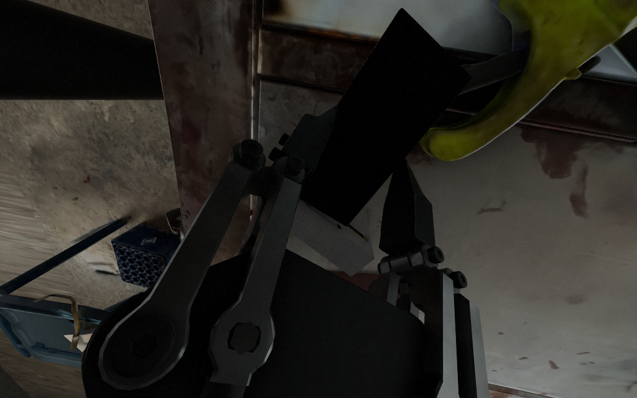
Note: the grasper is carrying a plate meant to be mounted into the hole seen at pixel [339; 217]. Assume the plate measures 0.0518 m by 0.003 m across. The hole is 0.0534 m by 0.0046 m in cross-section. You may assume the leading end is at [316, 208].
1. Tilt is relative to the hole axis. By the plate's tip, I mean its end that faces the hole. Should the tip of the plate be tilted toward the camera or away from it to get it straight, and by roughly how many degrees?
Away from the camera, 3°
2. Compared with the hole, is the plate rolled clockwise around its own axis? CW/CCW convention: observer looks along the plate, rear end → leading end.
no
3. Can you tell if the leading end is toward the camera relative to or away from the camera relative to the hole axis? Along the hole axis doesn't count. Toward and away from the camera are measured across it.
toward
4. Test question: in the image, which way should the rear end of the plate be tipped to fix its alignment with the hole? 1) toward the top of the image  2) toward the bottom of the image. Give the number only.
2
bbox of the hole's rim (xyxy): [313, 196, 363, 238]
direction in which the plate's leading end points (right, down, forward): [-0.56, 0.76, 0.33]
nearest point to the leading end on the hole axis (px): [343, 213]
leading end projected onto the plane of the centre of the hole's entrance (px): [311, 213]
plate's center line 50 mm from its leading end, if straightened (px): [369, 152]
